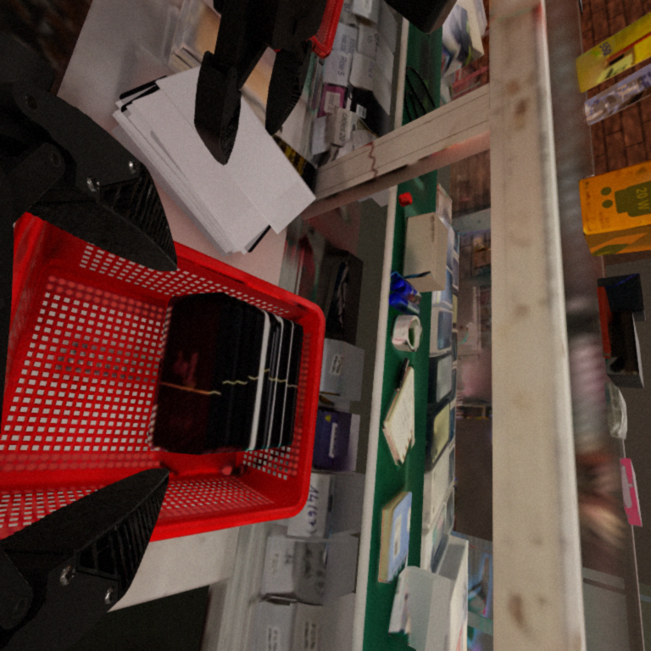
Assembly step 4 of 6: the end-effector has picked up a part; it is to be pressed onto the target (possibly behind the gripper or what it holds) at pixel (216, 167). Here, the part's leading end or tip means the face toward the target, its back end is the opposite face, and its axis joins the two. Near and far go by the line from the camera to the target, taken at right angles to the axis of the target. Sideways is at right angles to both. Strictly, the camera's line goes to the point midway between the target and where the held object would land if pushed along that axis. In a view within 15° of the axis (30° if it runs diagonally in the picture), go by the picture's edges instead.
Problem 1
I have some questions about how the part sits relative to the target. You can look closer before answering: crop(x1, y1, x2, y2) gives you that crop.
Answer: crop(30, 0, 370, 340)
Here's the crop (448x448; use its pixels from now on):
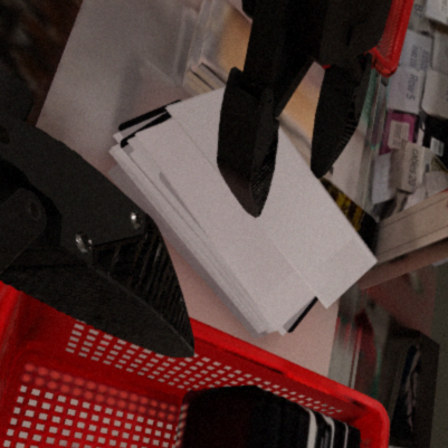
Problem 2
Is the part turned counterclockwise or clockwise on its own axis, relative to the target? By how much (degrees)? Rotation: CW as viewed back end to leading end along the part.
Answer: Clockwise, 1°
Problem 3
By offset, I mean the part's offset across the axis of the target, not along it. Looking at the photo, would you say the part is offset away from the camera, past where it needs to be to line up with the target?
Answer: Yes
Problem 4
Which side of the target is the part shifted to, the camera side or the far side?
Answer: The far side, 6.1 mm.
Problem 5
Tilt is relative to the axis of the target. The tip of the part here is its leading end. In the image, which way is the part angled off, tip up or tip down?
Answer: Tip down
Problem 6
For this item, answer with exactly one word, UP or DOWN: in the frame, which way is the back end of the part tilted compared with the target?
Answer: UP
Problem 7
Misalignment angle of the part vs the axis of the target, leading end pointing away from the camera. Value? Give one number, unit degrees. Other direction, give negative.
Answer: 0
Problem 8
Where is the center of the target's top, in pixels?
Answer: [246, 220]
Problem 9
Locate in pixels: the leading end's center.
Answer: [285, 195]
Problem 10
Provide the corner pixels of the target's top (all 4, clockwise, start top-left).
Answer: [134, 132], [214, 101], [328, 284], [277, 331]
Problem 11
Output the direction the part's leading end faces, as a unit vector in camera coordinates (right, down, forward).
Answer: [-0.65, 0.22, 0.72]
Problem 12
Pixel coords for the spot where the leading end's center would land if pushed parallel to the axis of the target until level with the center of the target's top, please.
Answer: [251, 218]
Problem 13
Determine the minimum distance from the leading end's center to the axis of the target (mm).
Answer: 6.2 mm
